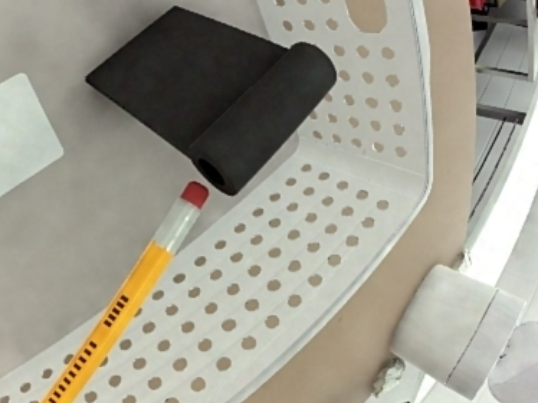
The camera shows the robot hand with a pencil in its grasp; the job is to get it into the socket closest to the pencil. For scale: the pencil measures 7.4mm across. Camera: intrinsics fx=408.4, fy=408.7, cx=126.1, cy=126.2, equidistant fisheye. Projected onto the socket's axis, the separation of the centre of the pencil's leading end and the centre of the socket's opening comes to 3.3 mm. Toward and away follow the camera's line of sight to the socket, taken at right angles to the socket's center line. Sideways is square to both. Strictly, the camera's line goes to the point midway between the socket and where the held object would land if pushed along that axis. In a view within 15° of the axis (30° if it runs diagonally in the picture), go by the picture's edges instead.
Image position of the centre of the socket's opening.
(211, 172)
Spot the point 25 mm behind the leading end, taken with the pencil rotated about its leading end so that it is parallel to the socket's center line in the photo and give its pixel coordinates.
(133, 249)
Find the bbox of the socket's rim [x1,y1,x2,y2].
[198, 158, 225, 185]
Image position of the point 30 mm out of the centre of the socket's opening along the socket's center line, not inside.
(127, 251)
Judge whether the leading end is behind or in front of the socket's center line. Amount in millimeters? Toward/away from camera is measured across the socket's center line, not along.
4.9 mm behind
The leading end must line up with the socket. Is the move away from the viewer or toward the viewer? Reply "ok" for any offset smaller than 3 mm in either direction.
Toward
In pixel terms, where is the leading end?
(200, 185)
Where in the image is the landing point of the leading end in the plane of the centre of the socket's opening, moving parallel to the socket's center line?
(209, 177)
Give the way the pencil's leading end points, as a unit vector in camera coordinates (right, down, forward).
[0.54, -0.82, 0.21]
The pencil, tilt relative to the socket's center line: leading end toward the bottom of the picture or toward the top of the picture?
Up
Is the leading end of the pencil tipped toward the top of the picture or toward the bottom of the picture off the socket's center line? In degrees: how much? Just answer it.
15° up
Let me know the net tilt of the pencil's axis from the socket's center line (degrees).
15
